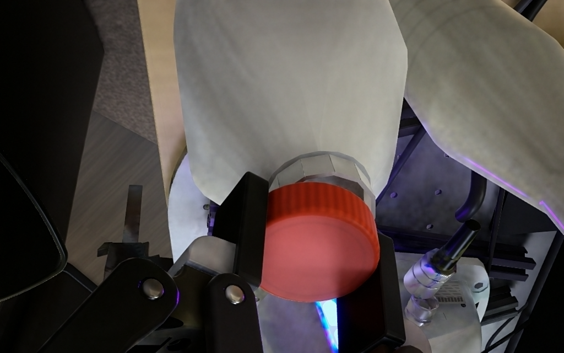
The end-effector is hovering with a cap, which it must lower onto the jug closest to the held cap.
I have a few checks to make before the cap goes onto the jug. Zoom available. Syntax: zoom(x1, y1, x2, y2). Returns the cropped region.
zoom(220, 123, 450, 353)
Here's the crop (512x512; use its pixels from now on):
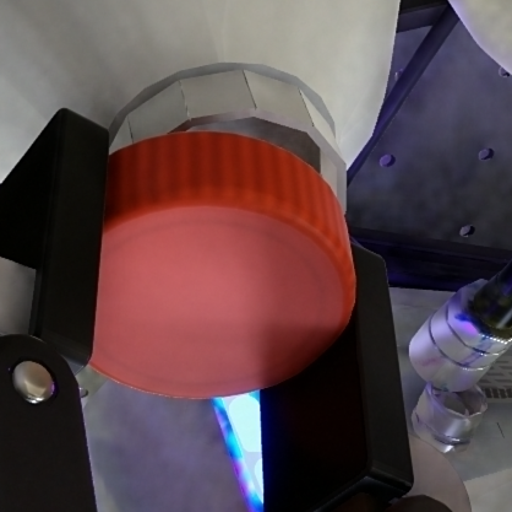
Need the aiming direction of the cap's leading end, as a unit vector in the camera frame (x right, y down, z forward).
[0.01, -0.64, 0.77]
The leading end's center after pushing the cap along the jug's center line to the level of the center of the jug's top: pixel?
(193, 214)
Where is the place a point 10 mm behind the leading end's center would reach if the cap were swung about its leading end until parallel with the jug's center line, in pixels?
(211, 287)
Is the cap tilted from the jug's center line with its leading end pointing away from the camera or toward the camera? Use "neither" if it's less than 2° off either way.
neither
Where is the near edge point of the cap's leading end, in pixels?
(167, 127)
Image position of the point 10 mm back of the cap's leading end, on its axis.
(200, 290)
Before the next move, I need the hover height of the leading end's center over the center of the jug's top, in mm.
5
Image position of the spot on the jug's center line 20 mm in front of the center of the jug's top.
(260, 310)
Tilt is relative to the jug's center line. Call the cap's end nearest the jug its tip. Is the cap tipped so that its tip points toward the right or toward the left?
Its tip points toward the right.
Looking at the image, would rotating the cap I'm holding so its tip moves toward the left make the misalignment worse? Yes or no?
No
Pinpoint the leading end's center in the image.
(198, 236)
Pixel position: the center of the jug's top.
(230, 208)
